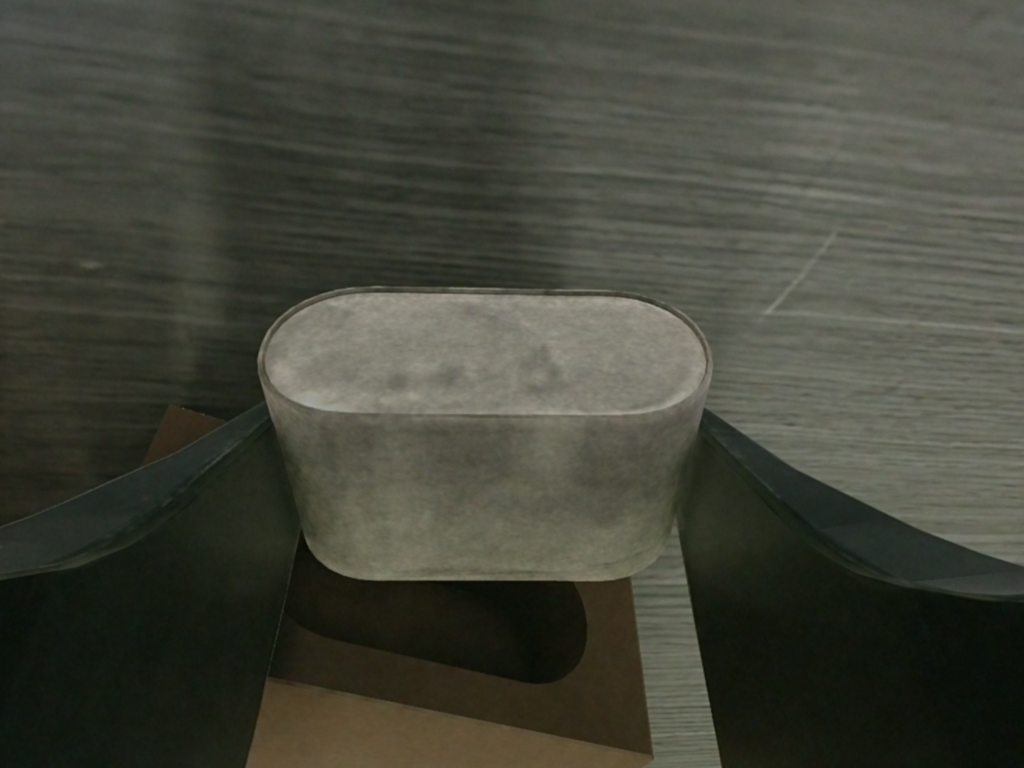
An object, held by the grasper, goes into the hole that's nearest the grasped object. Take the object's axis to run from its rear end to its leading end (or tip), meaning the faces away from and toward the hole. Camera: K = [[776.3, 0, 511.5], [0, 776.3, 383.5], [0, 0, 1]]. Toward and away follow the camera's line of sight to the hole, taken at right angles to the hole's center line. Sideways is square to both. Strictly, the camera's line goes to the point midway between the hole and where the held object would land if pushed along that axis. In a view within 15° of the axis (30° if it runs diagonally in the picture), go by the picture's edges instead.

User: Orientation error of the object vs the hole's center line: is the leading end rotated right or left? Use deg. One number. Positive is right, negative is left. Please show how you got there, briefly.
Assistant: Leading end at [488, 513]
30 mm back along its center line: [486, 403]
If it were straight, that would be at [560, 418]
The difference has a component of 66.6 px left
At about 5.81 px/mm, that's 66.6 / 5.81 = 11.5 mm
Its rear end leans asin(11.5 / 30) = 23° that way, so its leading end points right
Answer: 23
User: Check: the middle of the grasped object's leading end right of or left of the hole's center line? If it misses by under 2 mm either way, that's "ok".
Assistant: ok
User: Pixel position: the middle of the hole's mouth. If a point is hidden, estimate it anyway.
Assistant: [437, 585]
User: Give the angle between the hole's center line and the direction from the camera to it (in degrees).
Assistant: 37°
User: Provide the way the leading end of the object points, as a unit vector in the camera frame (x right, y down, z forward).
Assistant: [-0.01, 0.74, 0.68]
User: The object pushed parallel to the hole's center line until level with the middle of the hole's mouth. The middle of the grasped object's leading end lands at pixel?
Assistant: [436, 580]
